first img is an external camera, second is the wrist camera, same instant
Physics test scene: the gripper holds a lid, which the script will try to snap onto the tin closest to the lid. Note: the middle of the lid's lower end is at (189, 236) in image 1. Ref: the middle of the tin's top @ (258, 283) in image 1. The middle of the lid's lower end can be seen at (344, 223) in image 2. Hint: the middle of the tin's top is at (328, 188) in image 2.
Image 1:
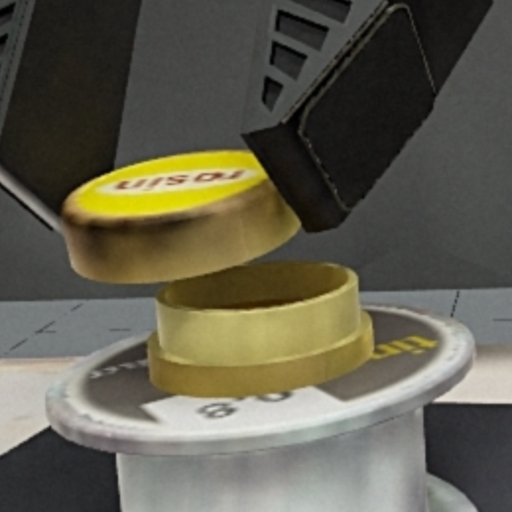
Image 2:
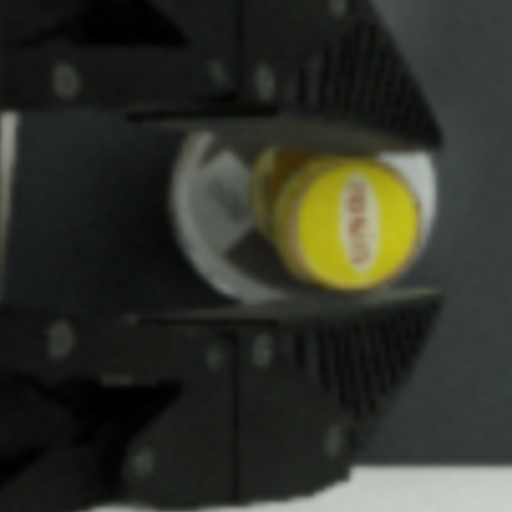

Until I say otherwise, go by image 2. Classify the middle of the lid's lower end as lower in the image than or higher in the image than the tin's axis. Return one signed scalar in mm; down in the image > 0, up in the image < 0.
8
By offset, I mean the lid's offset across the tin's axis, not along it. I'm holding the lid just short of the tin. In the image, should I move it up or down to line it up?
up
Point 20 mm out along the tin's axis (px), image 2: (347, 180)
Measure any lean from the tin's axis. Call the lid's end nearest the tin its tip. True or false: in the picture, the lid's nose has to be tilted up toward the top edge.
False
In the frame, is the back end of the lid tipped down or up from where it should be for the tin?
down
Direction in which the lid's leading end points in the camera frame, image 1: [0.10, 0.95, 0.30]
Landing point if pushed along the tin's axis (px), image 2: (337, 225)
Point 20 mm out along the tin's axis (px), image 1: (247, 137)
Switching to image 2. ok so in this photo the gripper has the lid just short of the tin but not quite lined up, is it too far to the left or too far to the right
too far to the right
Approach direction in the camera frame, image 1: [0.04, 0.99, 0.15]
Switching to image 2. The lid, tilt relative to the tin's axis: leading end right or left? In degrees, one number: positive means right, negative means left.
-9
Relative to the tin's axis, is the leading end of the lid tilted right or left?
Left
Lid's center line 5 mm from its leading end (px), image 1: (182, 201)
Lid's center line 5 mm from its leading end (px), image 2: (353, 223)
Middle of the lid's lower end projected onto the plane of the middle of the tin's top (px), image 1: (194, 288)
